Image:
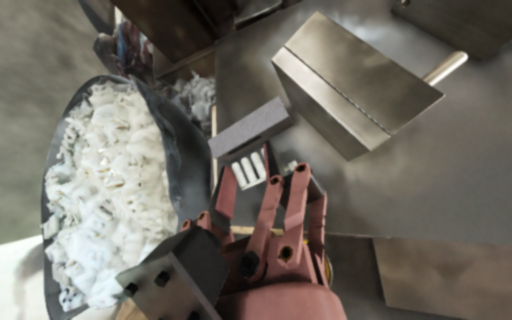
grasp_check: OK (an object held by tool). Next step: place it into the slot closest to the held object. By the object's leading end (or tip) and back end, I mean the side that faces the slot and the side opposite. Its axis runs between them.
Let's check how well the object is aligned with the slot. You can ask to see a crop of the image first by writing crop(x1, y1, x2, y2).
crop(190, 100, 290, 200)
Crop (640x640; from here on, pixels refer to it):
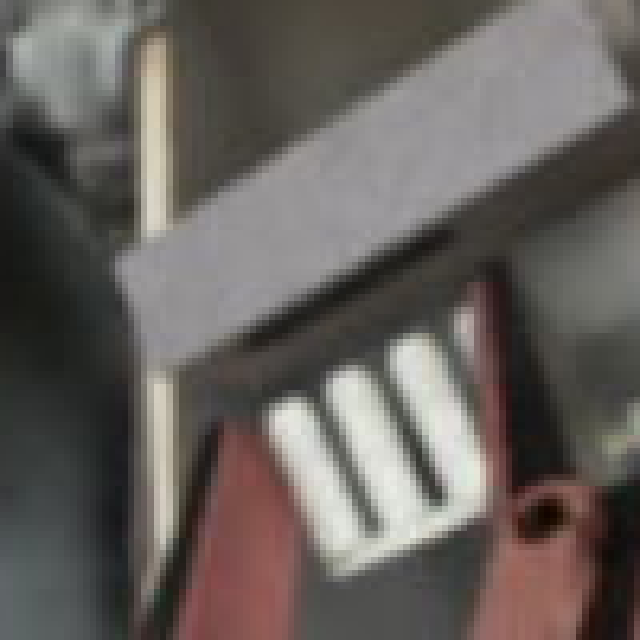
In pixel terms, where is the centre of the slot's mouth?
x=346, y=291
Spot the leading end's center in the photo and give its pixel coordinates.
x=375, y=358
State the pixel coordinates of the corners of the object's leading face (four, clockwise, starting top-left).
x=258, y=414, x=485, y=296, x=498, y=299, x=279, y=413
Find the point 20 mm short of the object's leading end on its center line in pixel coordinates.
x=421, y=465
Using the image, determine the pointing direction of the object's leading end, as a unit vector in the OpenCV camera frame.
[-0.40, -0.91, 0.15]
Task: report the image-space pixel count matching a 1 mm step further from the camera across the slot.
1.7
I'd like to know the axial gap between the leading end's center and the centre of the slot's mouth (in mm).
20.0
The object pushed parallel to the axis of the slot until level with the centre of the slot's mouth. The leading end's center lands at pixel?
x=333, y=257
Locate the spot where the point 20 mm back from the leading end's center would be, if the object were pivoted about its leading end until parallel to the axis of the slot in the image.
x=420, y=464
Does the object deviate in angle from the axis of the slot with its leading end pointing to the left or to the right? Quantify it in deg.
0 degrees
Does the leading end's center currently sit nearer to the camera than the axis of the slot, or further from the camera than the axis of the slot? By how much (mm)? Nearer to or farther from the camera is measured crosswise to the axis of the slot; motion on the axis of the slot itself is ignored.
Hard to tell from this view: probably between 33.0 mm nearer and 17.0 mm nearer. I'd look again from closer, or from another side.
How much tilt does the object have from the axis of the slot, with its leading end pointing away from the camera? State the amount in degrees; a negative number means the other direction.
-4
